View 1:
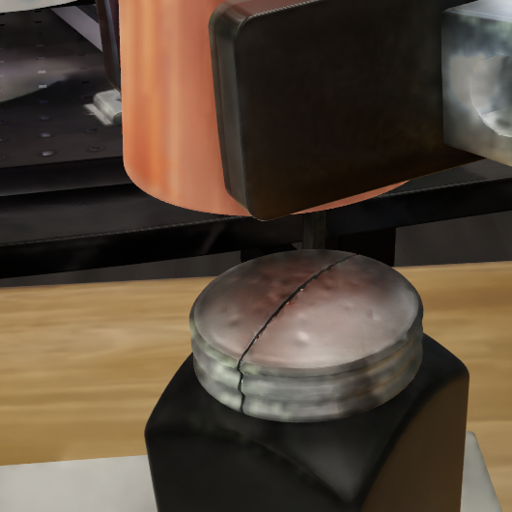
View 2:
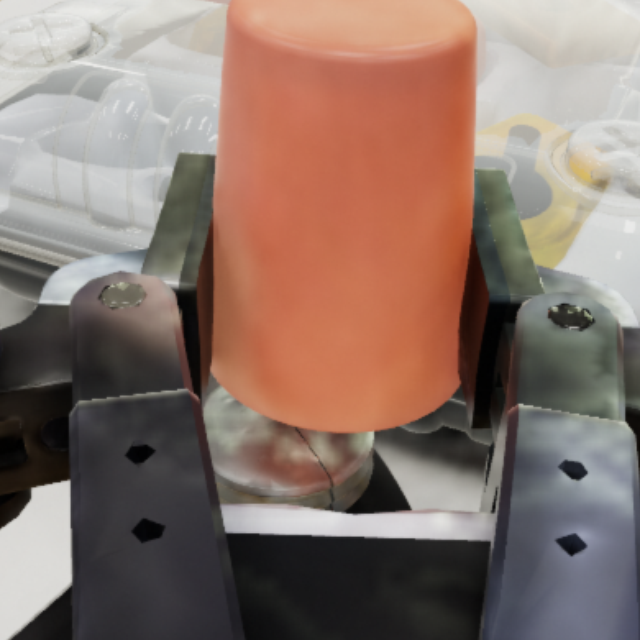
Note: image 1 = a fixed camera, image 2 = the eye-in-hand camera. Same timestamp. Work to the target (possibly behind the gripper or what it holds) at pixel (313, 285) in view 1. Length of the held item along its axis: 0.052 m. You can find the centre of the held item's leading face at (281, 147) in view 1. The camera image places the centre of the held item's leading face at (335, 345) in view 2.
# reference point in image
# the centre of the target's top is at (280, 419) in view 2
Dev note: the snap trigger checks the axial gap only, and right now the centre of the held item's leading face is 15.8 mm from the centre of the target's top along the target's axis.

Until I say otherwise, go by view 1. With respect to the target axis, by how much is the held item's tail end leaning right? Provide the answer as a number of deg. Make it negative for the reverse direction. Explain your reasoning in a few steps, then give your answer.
Bottom at (281, 147)
10 mm back along its center line: (278, 69)
If it were straight, that would be at (279, 69)
The difference has a component of 1.4 px left
At about 8.2 px/mm, that's 1.4 / 8.2 = 0.2 mm
Its tail end leans asin(0.2 / 10) = 1° that way, so its bottom points right
Answer: -1
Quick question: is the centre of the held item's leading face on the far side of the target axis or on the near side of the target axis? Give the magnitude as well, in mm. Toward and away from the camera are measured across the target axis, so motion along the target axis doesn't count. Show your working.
View 1: bottom at (281, 147), target at (313, 285)
View 2: bottom at (335, 345), target at (280, 419)
Let g be the gap along the axis, d the offset away from view 1's camera, and s the offset to the right in view 1
s ≈ -3.8 mm
In view 1 it looks 17.4 mm out along the axis: 0.87 g + 0.5 d + 0.01 s = 17.4
In view 2 it looks 8.5 mm across the axis (right is positive): 0.89 d - 0.47 s = 8.5
Solving: g = 15.7 mm, d = 7.5 mm
Answer: far side, 7.5 mm
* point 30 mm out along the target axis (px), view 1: (312, 54)
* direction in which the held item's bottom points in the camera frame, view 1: [0.07, 0.78, 0.63]
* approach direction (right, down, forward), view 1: [0.05, 0.78, 0.63]
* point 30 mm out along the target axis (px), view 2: (280, 268)
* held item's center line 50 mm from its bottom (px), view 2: (351, 22)
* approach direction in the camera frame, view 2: [-0.03, 0.77, 0.64]
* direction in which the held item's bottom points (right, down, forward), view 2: [-0.04, 0.78, 0.62]
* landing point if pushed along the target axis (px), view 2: (332, 419)
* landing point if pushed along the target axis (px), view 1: (284, 258)
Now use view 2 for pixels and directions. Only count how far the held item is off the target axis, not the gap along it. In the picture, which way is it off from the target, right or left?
right
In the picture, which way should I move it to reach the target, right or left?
left
